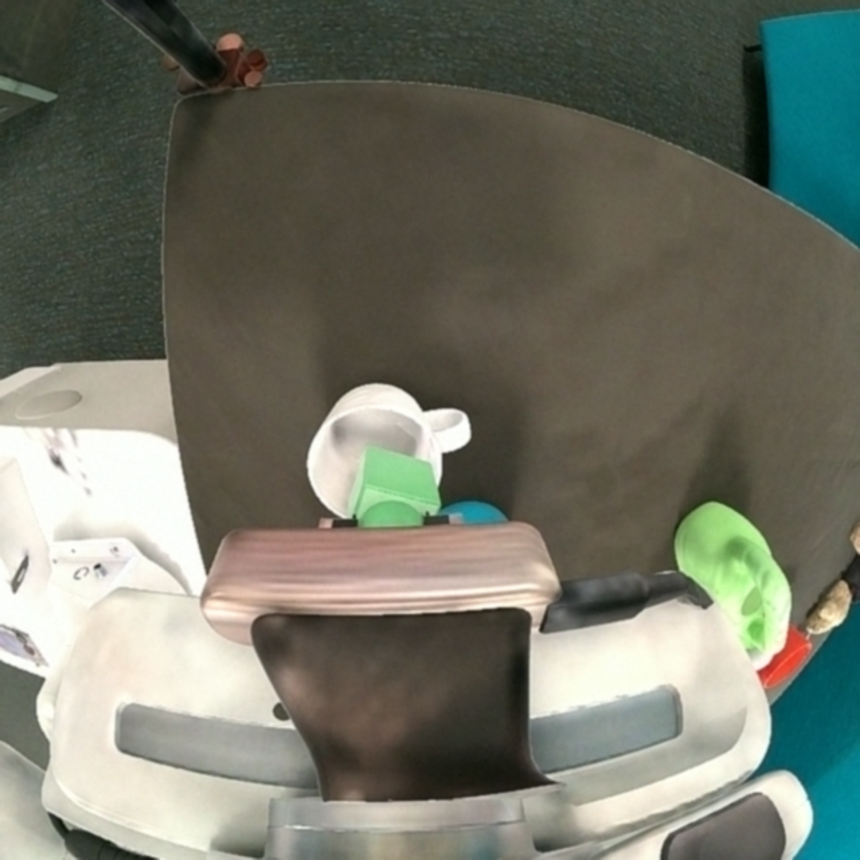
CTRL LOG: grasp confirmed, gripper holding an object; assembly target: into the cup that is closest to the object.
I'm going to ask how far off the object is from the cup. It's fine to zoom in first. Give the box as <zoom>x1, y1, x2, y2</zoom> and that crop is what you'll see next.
<zoom>260, 300, 560, 600</zoom>
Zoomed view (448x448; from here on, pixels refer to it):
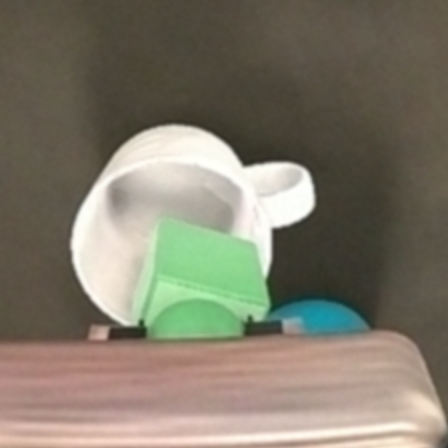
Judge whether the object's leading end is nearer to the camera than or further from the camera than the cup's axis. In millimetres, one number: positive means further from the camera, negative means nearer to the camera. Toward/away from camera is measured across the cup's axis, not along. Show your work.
Leading end at (194, 271), cup at (172, 253)
Gap along the axis ≈ 0.8 mm
Pushed straight in, it lands at (194, 270)
Its miss has a component of 17.0 px further from the camera
Scale that way ≈ 2.81 px/mm
Offset = 17.0 / 2.81 = 6.0 mm
Final answer: +6.0
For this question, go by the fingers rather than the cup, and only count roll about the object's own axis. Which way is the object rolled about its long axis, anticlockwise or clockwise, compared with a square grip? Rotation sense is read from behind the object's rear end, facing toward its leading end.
Clockwise
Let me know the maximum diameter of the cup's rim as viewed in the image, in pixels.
188
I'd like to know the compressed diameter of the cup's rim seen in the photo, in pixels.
169
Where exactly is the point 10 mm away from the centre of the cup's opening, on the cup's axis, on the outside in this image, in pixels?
(172, 269)
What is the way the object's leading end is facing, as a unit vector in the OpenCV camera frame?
[-0.10, -0.40, 0.91]
